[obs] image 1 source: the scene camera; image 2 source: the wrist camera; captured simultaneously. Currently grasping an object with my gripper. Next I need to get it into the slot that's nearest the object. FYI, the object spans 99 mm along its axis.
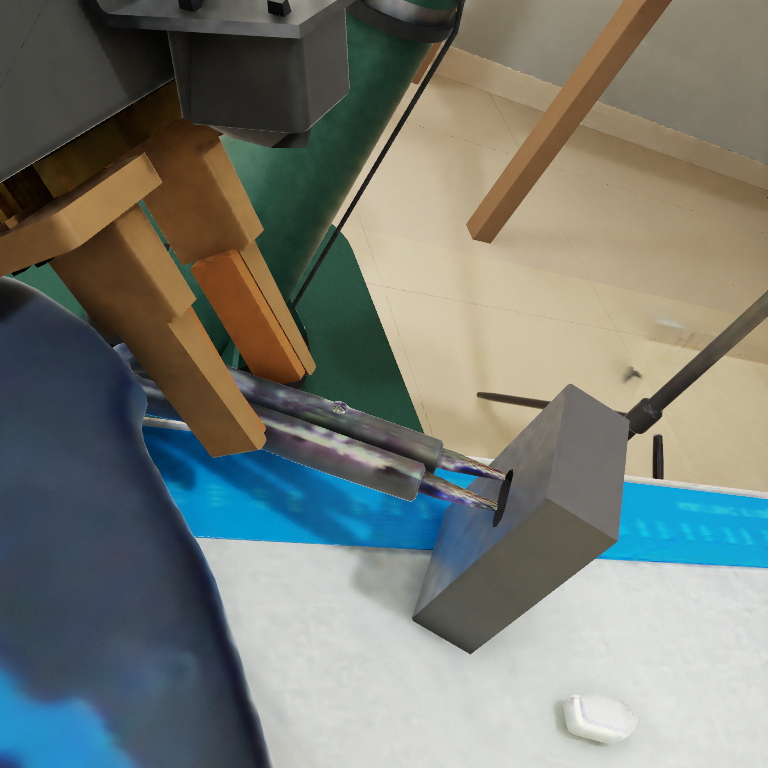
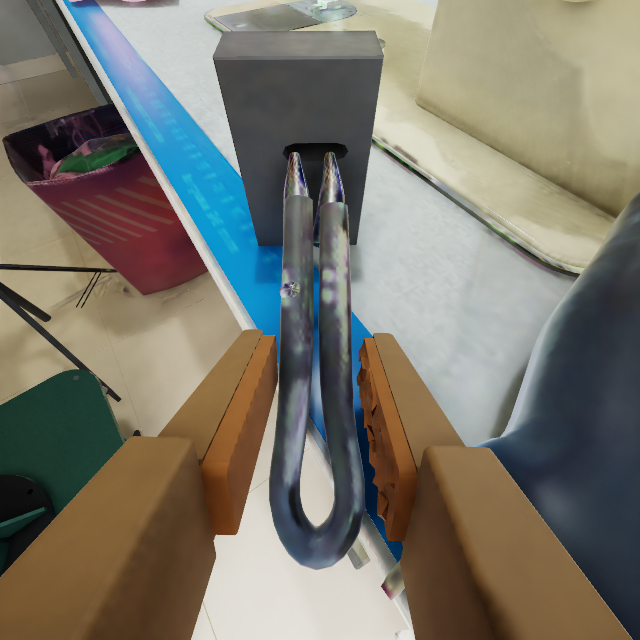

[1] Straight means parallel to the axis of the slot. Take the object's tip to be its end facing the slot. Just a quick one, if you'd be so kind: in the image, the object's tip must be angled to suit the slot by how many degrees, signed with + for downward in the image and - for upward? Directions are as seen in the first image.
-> +13°
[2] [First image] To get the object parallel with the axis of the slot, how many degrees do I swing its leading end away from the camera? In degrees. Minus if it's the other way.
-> 13
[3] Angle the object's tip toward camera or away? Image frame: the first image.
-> away
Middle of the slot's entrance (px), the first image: x=502, y=497
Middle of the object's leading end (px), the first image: x=501, y=492
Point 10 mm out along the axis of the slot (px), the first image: x=466, y=475
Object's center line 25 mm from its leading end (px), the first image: x=398, y=456
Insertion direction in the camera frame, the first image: [0.85, 0.52, 0.10]
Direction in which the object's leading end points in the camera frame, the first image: [0.94, 0.32, -0.11]
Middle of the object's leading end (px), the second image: x=312, y=152
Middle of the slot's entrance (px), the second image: x=315, y=152
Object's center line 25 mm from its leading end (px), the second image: x=312, y=233
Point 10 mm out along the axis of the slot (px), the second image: x=315, y=173
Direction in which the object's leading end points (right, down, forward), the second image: [-0.01, -0.97, 0.23]
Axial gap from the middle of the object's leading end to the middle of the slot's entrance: 0.8 mm
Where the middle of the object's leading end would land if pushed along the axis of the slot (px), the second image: x=312, y=151
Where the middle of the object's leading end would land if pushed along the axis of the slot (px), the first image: x=504, y=494
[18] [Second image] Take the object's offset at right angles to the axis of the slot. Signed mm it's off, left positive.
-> 0.8 mm
